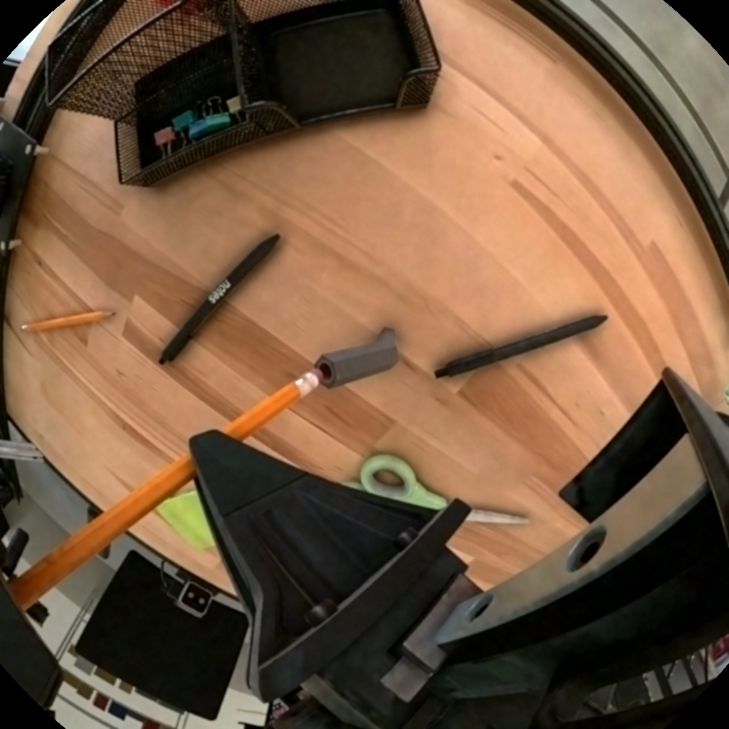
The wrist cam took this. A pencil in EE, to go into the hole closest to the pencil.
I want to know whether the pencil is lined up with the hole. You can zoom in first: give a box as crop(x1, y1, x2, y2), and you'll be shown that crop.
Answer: crop(240, 330, 340, 430)
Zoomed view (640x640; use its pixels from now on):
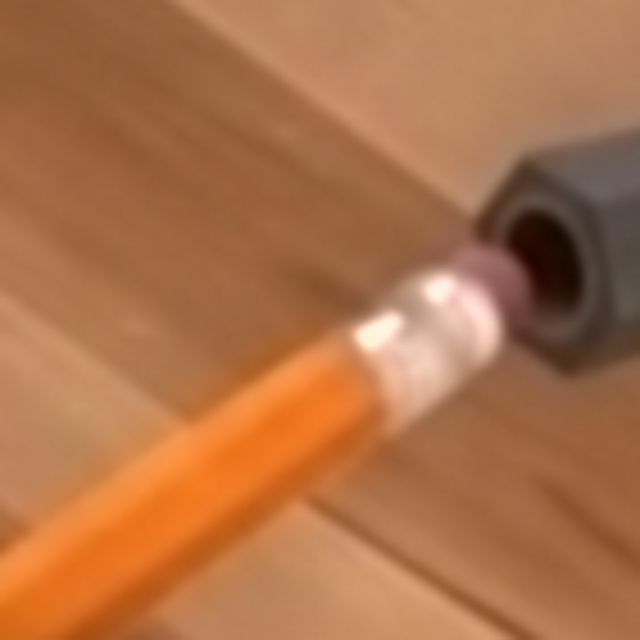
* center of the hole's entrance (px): (543, 268)
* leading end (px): (497, 286)
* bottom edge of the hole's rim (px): (559, 328)
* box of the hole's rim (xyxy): [502, 206, 585, 329]
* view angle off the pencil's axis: 43°
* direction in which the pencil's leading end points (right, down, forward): [0.45, -0.37, 0.81]
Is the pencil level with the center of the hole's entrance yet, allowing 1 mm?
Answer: no
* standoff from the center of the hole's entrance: 5 mm
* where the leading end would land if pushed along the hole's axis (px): (545, 272)
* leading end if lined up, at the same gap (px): (495, 281)
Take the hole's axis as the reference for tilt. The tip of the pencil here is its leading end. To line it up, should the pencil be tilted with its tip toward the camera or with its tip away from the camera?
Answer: Tilt it 10° with its tip toward the camera.
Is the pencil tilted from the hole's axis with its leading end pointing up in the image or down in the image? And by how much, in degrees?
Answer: up, 13°
